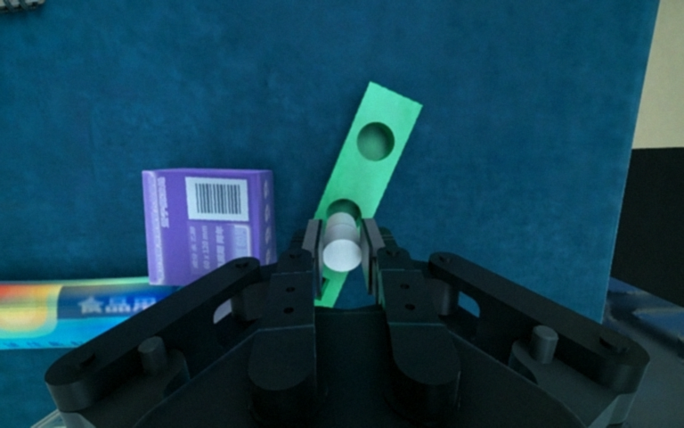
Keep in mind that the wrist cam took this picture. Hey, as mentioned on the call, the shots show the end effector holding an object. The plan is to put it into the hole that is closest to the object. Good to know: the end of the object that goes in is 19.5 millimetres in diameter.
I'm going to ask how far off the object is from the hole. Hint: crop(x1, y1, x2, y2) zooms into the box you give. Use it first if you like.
crop(300, 170, 410, 280)
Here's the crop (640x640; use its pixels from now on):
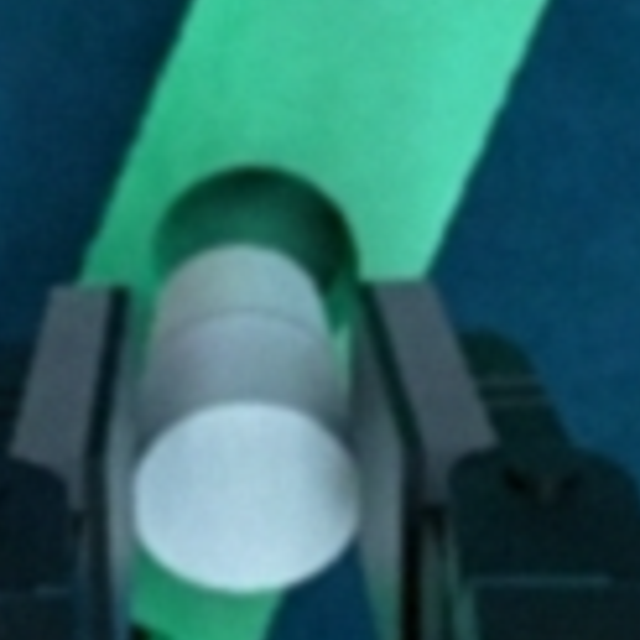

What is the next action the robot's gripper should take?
Swing the object's tail end 20 degrees toward the top of the picture, pivoting on its leading end. Move the object 1.6 mm to the right and 3.5 mm toward the top of the picture. Then push it straight in.
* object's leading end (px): (238, 315)
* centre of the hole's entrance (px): (253, 271)
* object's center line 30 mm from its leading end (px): (246, 503)
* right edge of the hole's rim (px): (359, 271)
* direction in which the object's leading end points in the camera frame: [-0.02, -0.51, 0.86]
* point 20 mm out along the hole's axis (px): (259, 313)
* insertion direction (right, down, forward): [-0.02, -0.18, 0.98]
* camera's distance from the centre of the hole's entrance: 18.1 cm
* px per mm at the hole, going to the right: 9.7

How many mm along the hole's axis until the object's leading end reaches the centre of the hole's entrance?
Hard to tell when looking along the axis: probably 0 to 14 mm. A look from the side would settle it.
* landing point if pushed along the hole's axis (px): (238, 305)
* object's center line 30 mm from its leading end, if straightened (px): (246, 392)
